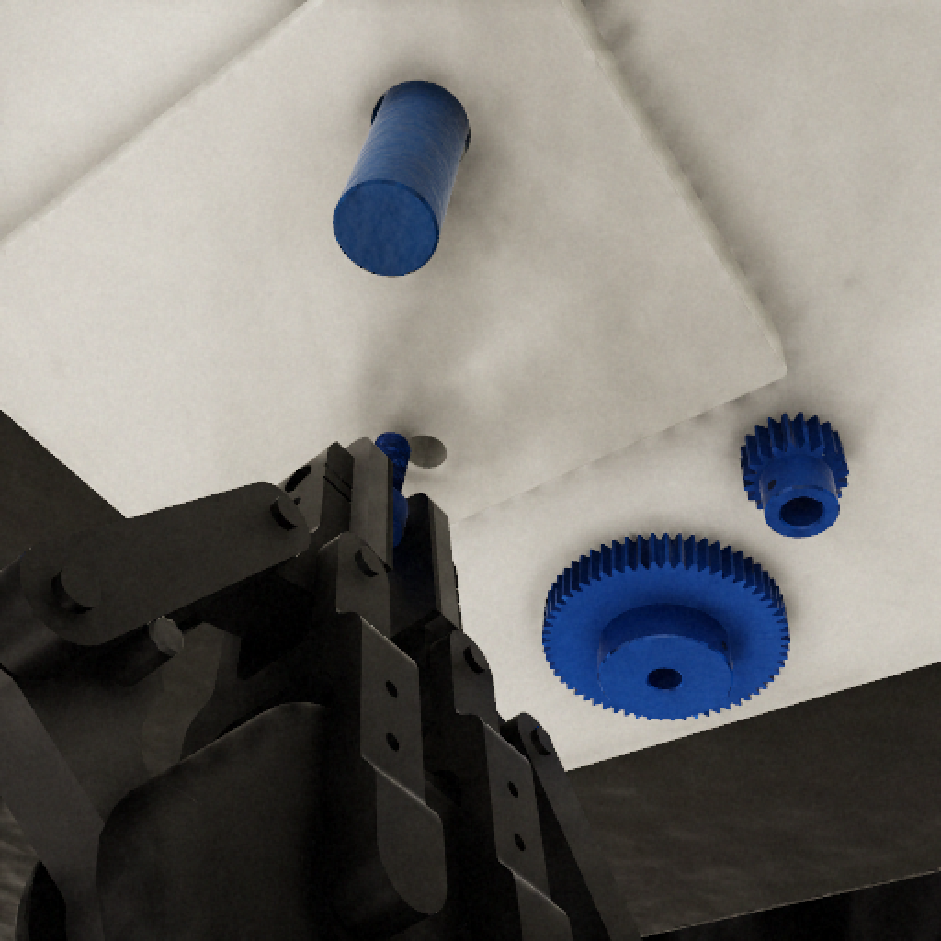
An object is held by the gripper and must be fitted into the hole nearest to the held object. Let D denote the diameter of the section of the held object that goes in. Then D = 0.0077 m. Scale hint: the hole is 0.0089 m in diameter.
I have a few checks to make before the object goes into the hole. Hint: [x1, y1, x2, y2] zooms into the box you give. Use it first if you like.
[290, 350, 490, 550]
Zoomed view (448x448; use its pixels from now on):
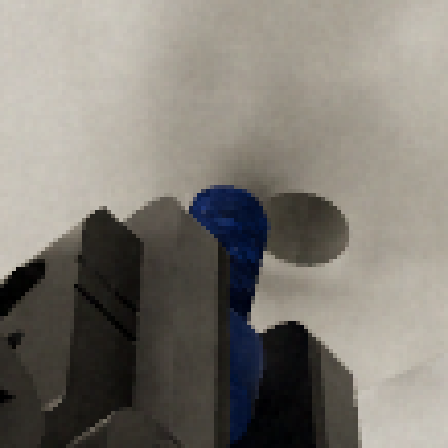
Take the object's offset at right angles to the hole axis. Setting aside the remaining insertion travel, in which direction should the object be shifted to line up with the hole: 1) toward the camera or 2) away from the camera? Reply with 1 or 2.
2
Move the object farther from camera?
Yes
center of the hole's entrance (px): (301, 230)
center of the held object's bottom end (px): (229, 217)
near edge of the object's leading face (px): (236, 185)
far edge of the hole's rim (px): (293, 264)
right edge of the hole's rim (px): (347, 241)
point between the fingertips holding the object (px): (172, 382)
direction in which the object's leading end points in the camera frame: [0.10, -0.63, 0.77]
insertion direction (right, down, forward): [0.11, -0.65, 0.75]
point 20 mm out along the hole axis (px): (270, 373)
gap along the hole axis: 3.4 mm
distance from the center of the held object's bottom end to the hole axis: 7.4 mm
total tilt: 2°
